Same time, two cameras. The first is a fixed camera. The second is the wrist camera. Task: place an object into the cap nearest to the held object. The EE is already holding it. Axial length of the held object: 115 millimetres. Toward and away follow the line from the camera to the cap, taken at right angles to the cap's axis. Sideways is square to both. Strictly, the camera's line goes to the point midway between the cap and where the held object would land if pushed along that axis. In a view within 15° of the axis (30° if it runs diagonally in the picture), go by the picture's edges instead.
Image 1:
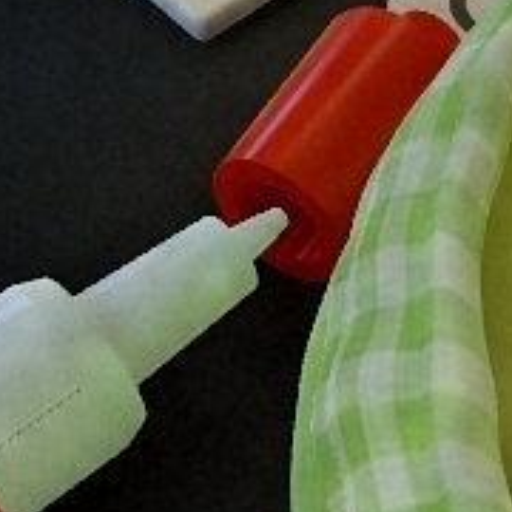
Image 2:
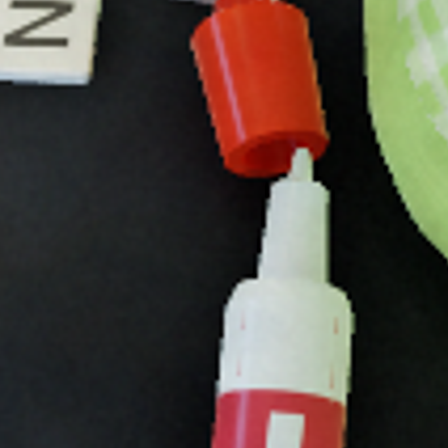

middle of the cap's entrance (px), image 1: (277, 223)
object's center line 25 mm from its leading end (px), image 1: (69, 367)
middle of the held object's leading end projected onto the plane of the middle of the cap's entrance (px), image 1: (301, 194)
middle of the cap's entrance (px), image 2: (276, 154)
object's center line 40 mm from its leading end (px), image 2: (280, 416)
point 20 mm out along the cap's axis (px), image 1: (156, 364)
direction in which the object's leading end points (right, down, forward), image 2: [0.09, -0.95, 0.29]
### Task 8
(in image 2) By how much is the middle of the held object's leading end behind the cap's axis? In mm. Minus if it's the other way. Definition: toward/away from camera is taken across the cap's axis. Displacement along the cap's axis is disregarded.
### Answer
-5.9
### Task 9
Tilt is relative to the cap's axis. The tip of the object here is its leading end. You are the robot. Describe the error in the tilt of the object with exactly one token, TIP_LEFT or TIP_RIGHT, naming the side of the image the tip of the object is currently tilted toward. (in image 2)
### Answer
TIP_RIGHT
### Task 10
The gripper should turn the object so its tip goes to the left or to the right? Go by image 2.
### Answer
So the tip goes to the left.
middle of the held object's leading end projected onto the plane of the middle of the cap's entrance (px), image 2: (298, 132)
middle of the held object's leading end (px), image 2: (302, 150)
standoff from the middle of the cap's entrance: 3.0 mm
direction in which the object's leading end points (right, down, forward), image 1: [0.79, -0.59, 0.18]
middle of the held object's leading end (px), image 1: (283, 215)
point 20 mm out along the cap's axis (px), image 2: (303, 274)
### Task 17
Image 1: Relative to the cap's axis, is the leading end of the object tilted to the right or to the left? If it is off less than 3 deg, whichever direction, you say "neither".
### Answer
right
